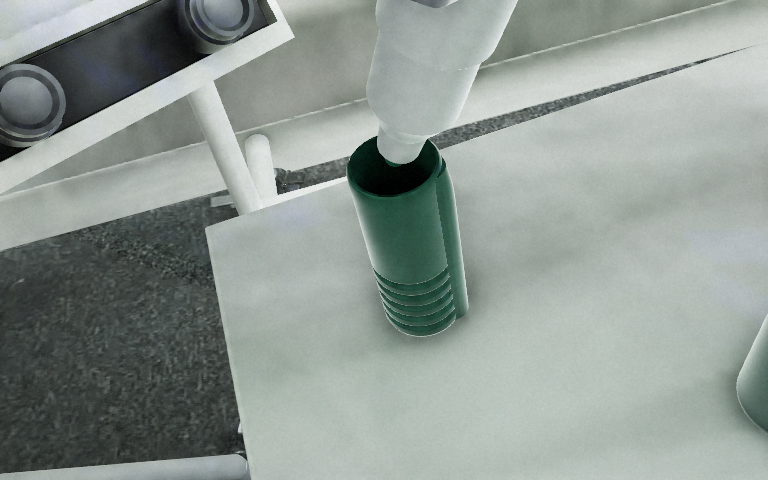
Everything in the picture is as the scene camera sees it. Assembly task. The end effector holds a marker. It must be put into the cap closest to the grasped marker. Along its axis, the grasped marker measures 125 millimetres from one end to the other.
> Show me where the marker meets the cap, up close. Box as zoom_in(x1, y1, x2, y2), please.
zoom_in(260, 30, 510, 280)
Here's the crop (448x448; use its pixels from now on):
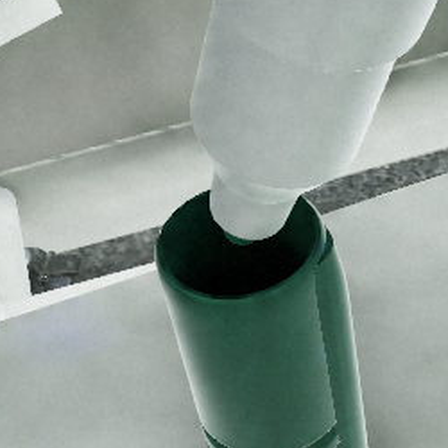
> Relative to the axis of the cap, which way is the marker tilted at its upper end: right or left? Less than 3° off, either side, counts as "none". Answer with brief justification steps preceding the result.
Leading end at (239, 236)
20 mm back along its center line: (287, 85)
If it were straight, that would be at (206, 57)
The difference has a component of 74.4 px right
At about 12.62 px/mm, that's 74.4 / 12.62 = 5.9 mm
Its upper end leans asin(5.9 / 20) = 17° that way, so its leading end points left
Final answer: right
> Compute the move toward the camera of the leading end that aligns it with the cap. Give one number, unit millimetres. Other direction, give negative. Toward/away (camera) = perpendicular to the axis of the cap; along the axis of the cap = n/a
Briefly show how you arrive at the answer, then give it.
Leading end at (239, 236), cap at (238, 239)
Gap along the axis ≈ 0.6 mm
Pushed straight in, it lands at (239, 240)
Its miss has a component of 1.5 px toward the camera
Scale that way ≈ 7.54 px/mm
Offset = 1.5 / 7.54 = 0.2 mm
Final answer: -0.2
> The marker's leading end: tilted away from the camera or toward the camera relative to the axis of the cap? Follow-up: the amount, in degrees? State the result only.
away, 11°
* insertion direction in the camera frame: [0.14, 0.63, 0.76]
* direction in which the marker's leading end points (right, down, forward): [-0.18, 0.50, 0.85]
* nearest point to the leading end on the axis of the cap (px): (237, 234)
